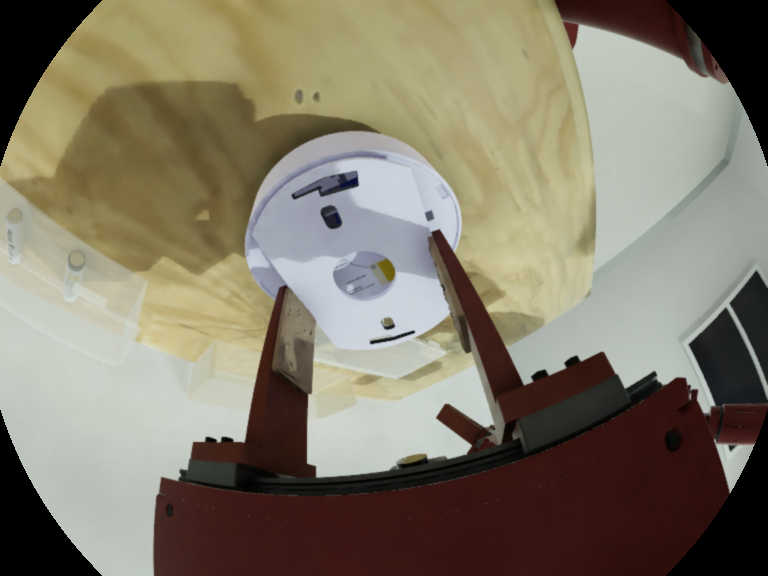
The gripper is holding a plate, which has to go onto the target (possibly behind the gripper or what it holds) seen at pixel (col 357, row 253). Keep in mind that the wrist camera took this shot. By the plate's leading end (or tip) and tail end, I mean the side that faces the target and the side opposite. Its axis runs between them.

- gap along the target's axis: 0.014 m

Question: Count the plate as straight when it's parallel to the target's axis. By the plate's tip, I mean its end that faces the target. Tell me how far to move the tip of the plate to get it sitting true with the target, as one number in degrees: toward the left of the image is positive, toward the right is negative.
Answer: 7°

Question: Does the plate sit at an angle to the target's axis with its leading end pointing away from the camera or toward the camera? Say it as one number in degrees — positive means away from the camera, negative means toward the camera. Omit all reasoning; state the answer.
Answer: +11

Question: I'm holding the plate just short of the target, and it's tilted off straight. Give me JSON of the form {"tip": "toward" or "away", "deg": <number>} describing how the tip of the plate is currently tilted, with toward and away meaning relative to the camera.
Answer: {"tip": "away", "deg": 11}
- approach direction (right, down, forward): [-0.23, -0.77, 0.60]
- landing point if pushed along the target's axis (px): [357, 251]
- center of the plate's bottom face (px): [363, 275]
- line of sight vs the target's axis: 45°
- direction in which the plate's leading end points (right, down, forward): [-0.08, -0.66, 0.75]
